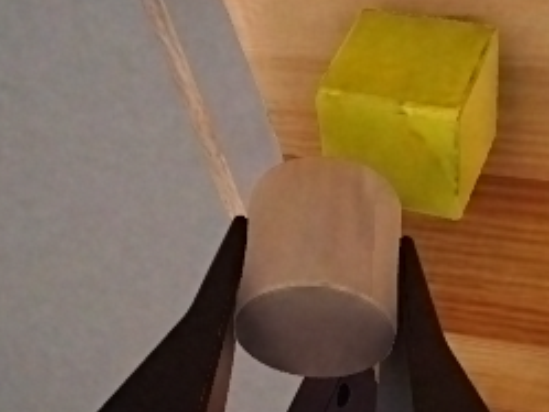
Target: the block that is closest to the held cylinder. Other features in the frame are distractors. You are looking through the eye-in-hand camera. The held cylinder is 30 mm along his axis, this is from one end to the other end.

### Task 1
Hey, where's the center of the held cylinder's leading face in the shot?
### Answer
(325, 205)

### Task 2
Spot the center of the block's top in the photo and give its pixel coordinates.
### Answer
(387, 159)

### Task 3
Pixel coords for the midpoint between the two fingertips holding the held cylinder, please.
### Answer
(326, 251)

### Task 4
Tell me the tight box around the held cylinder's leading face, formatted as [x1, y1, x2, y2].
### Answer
[249, 152, 401, 253]

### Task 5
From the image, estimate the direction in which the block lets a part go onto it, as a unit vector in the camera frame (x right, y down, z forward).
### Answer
[0.36, -0.69, 0.62]

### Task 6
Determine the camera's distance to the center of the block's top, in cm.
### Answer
21.9 cm

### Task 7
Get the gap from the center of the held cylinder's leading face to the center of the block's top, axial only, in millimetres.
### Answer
16 mm

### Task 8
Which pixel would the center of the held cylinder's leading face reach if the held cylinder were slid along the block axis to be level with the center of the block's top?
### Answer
(354, 150)

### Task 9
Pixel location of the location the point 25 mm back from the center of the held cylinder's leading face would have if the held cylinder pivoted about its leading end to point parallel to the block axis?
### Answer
(273, 301)

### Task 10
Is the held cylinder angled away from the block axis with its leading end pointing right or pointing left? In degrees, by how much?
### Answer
left, 17 degrees

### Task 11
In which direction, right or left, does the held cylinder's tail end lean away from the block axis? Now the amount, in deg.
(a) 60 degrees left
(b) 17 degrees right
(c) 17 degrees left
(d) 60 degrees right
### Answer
b

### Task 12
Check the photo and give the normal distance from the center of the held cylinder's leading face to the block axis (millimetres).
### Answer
7 mm
